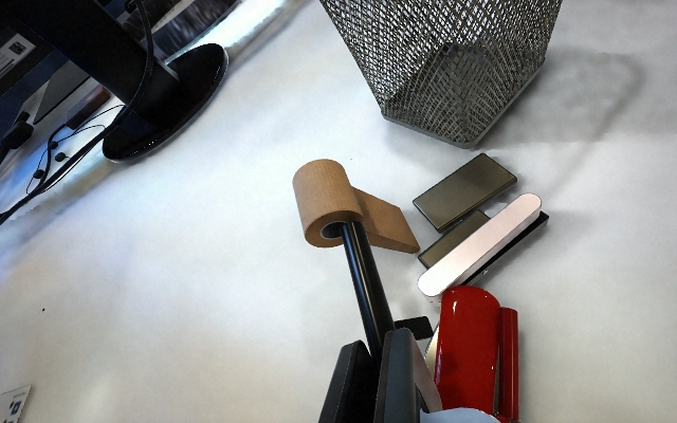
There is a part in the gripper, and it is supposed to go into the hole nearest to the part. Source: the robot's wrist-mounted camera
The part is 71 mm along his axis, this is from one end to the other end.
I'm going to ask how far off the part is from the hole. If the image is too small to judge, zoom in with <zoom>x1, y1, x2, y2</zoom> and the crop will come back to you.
<zoom>280, 180, 420, 320</zoom>
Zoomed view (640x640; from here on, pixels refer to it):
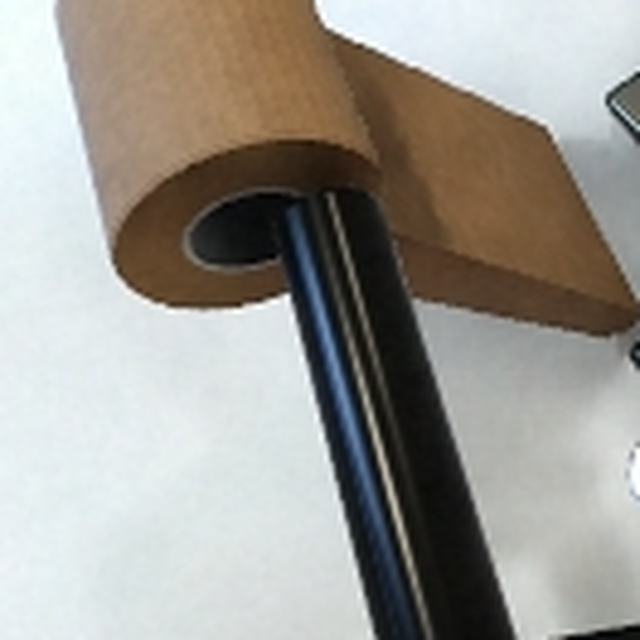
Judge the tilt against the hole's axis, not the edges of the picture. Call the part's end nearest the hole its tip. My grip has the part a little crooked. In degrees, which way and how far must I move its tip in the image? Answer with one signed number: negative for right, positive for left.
4°
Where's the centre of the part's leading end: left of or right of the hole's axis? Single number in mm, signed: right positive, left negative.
6.1
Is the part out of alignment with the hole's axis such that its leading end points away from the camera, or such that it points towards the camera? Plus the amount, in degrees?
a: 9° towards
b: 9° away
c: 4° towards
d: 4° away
c
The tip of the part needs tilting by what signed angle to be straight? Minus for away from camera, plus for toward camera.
-4°
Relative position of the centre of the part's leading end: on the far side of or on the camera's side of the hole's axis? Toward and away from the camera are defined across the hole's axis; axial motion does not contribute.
camera's side
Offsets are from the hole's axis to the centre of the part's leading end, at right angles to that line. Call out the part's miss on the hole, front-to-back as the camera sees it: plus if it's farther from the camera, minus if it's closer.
-3.4 mm
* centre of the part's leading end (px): [326, 214]
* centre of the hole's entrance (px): [252, 230]
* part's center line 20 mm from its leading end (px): [392, 450]
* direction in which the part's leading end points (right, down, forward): [-0.21, -0.81, 0.55]
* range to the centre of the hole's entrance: 10.8 cm
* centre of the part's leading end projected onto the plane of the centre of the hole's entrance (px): [316, 184]
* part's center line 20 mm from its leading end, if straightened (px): [409, 438]
